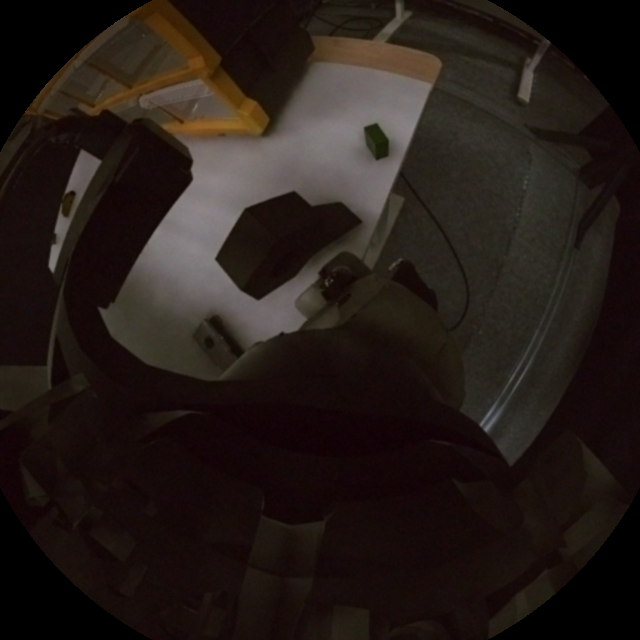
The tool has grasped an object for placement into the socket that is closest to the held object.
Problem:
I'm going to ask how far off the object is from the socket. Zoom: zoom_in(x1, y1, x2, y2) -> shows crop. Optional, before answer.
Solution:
zoom_in(240, 220, 340, 320)
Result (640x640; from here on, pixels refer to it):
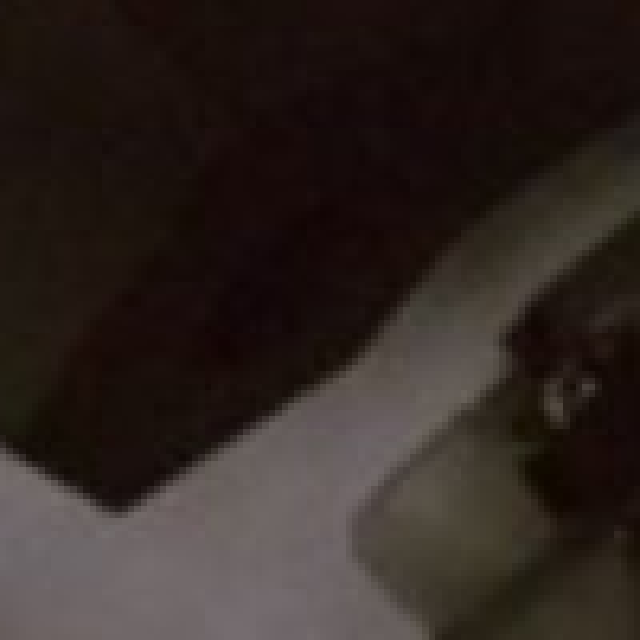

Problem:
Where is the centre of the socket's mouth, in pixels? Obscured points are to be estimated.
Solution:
[307, 272]

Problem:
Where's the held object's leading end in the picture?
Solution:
[431, 440]

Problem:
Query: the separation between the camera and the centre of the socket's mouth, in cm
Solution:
16.4 cm

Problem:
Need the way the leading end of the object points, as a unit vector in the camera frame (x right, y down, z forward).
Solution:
[-0.68, -0.72, -0.14]

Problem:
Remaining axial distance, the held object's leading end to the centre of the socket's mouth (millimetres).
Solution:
21.2 mm

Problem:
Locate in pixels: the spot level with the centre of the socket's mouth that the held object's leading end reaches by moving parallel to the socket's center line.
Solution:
[295, 295]

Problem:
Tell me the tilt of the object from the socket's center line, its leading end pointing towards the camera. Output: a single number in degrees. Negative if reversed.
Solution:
13

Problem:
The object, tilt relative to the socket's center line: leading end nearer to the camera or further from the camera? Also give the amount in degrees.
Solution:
13° nearer

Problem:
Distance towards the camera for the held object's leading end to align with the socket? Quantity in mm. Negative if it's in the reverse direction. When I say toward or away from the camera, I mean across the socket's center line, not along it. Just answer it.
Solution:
2.7

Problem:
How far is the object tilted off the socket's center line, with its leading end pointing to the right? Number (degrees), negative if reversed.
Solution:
0

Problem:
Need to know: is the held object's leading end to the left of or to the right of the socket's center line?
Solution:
left
